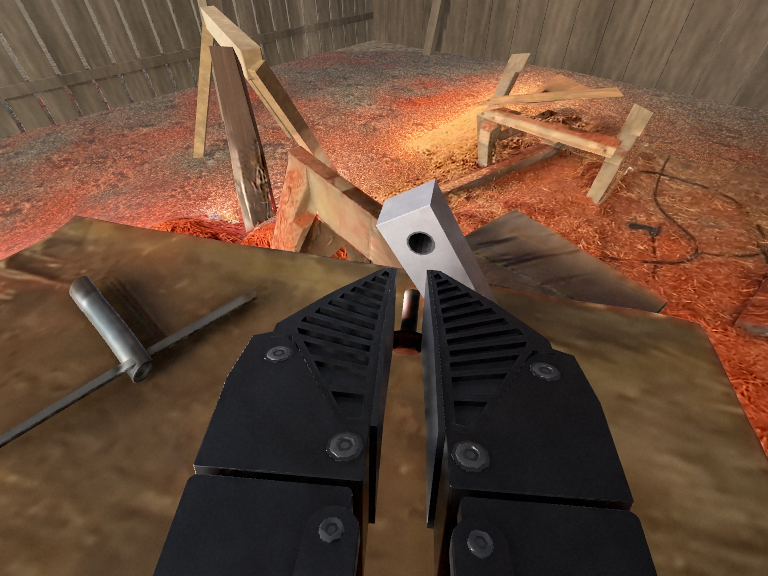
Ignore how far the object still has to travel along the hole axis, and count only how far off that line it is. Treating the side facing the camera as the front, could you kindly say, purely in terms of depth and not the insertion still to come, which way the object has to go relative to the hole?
Toward the front
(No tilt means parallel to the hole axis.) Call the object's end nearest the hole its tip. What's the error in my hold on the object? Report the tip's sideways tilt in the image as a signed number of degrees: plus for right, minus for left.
-6°
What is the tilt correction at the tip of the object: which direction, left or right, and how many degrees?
Right, 6°
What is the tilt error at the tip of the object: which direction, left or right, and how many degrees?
Left, 6°
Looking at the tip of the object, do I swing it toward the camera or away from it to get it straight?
Away
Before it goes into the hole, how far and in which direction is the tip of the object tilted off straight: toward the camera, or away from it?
19° toward the camera
